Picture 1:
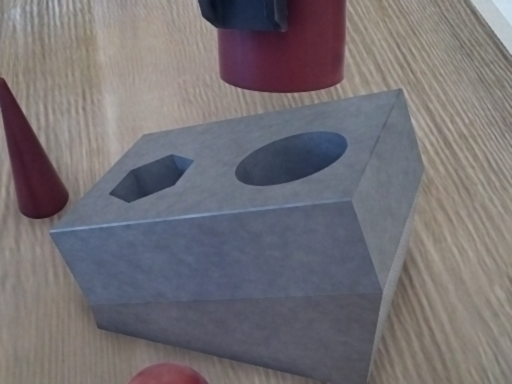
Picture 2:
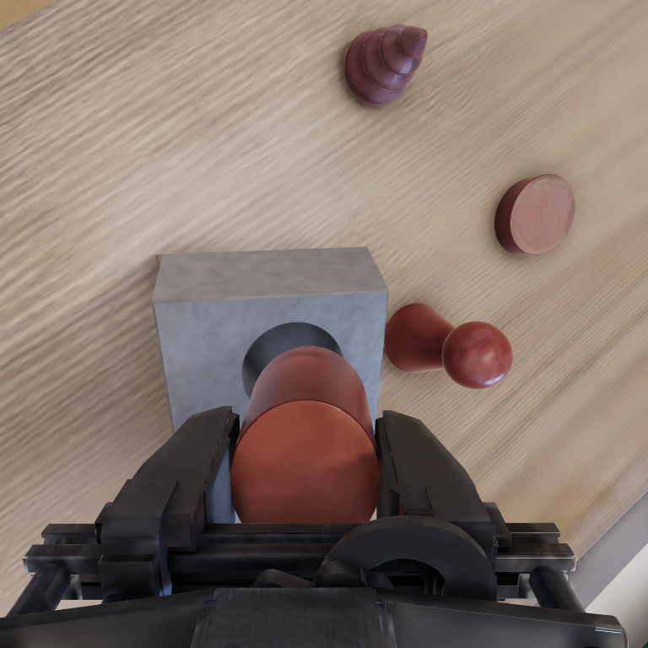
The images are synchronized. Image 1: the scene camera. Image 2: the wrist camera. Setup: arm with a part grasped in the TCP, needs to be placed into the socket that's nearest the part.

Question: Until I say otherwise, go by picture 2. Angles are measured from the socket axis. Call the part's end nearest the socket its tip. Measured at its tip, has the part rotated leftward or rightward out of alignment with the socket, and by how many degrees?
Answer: Rightward, 5°
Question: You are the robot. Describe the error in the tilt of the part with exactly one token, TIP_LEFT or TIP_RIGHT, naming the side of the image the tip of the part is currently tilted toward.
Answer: TIP_RIGHT
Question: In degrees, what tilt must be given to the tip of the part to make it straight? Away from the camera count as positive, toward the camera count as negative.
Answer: -17°
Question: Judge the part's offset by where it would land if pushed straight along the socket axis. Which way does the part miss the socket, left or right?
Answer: right
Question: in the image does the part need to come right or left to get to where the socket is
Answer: left
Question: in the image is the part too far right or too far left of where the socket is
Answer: too far right
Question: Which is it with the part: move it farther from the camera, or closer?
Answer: Move it farther from the camera, 8 mm.
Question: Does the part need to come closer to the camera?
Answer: No.
